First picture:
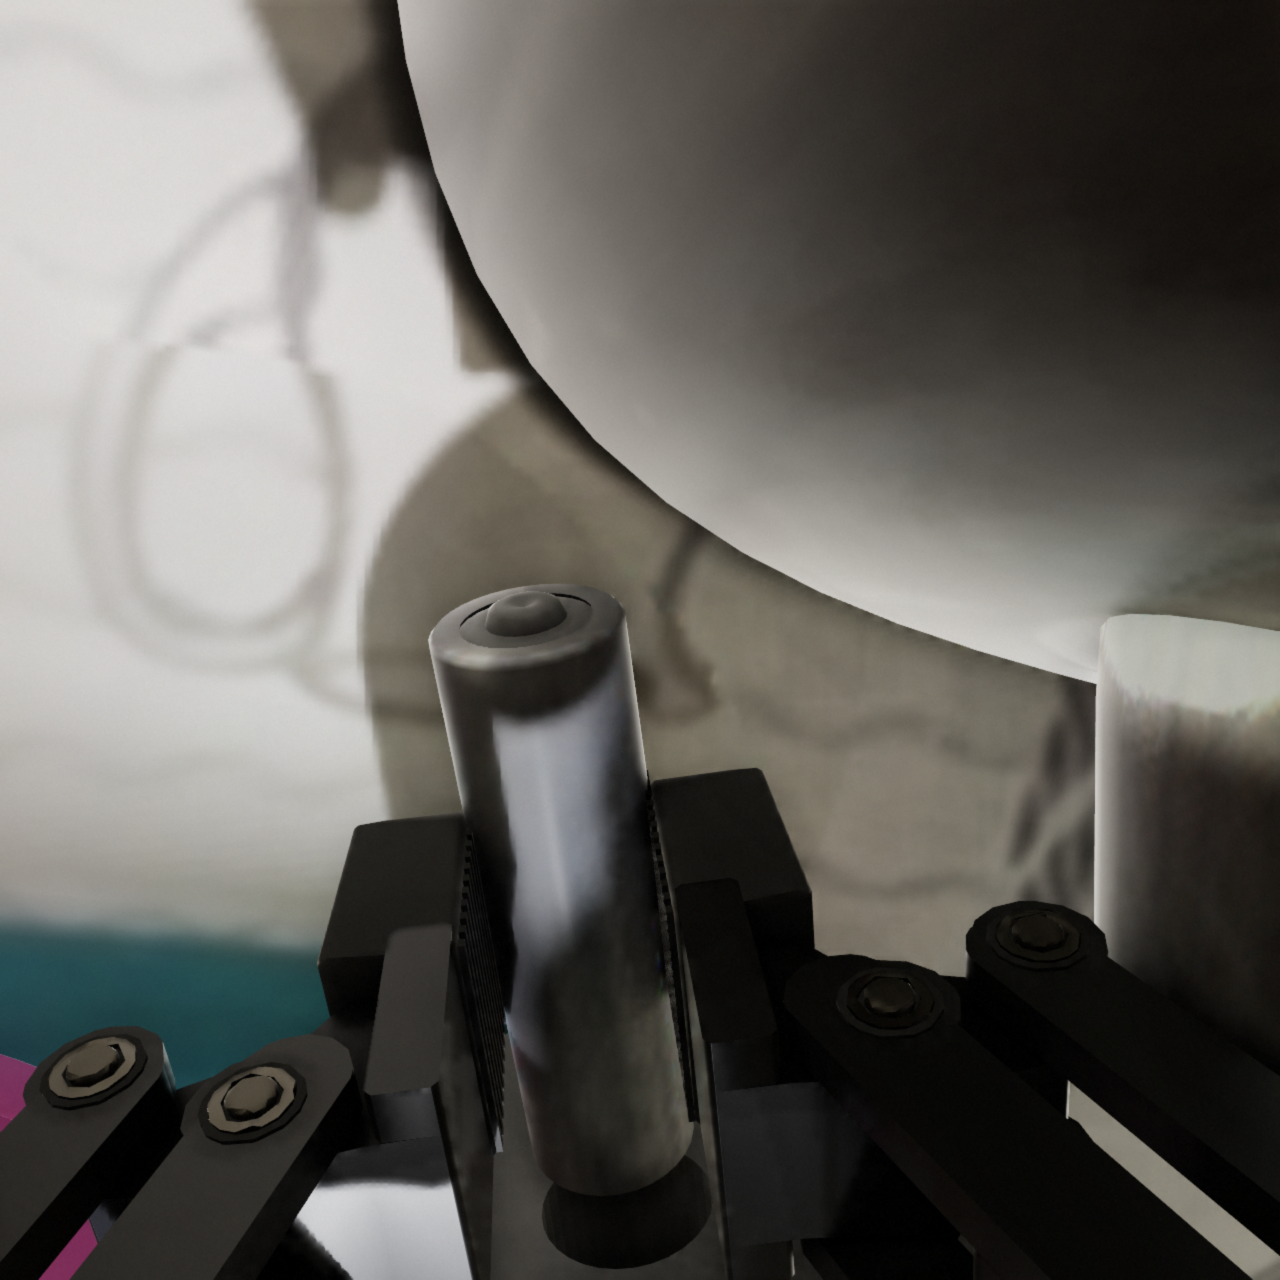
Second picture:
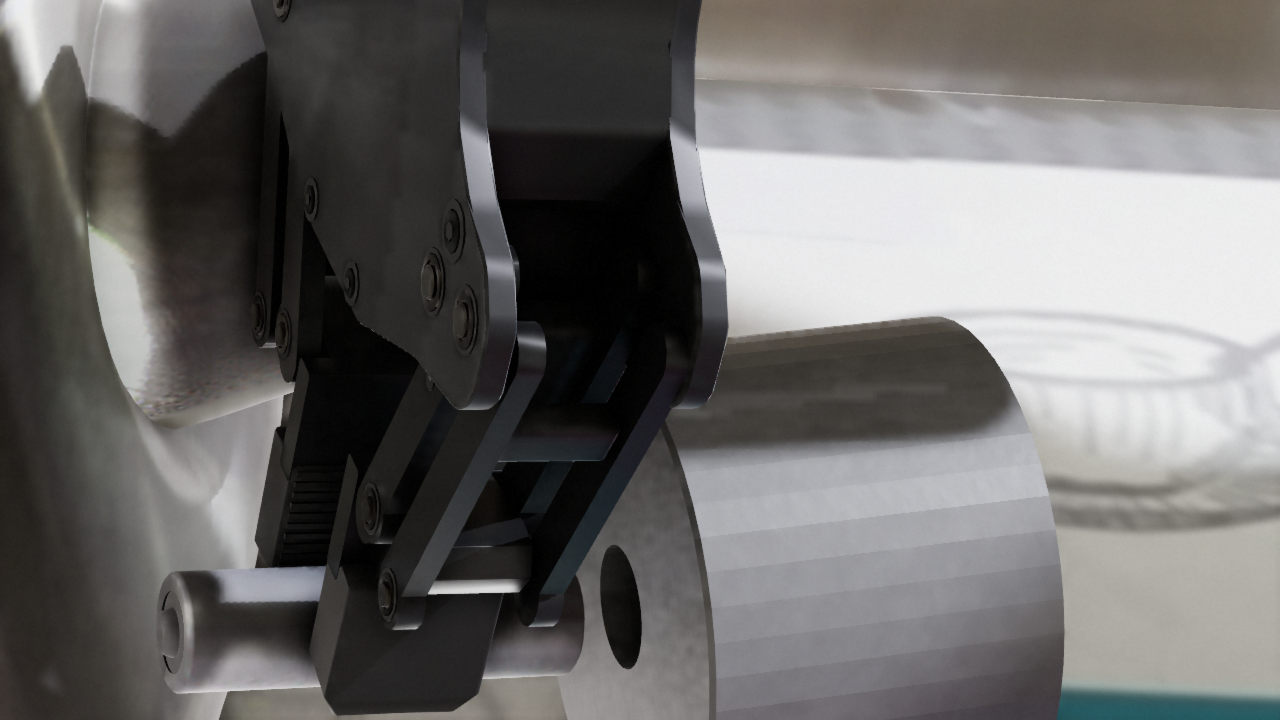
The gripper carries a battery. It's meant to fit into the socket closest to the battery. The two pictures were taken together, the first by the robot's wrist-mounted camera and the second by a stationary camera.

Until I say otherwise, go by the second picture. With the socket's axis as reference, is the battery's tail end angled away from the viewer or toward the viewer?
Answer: toward
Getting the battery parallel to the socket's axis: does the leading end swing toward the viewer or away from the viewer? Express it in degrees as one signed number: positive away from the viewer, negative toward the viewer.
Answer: -5
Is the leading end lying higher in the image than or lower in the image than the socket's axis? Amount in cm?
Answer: lower, 0.02 cm
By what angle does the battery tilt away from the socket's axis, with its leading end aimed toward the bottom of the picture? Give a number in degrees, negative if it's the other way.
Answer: 4
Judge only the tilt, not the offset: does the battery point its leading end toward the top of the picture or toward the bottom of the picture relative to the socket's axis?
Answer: down
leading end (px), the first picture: (613, 1134)
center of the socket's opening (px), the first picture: (627, 1202)
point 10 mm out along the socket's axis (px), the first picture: (613, 1103)
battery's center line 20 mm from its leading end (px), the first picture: (580, 938)
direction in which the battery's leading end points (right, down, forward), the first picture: [0.12, 0.91, 0.41]
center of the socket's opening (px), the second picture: (620, 607)
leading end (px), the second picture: (564, 616)
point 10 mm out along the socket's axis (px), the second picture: (538, 617)
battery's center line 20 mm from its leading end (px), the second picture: (400, 623)
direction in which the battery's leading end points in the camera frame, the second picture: [0.92, -0.01, 0.39]
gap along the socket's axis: 0.69 cm
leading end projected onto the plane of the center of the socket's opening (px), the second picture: (621, 609)
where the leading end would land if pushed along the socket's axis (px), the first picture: (623, 1203)
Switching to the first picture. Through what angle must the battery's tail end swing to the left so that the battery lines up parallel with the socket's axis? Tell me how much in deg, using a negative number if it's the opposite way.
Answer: -1
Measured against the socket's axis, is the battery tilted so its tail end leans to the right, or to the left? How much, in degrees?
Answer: left, 1°
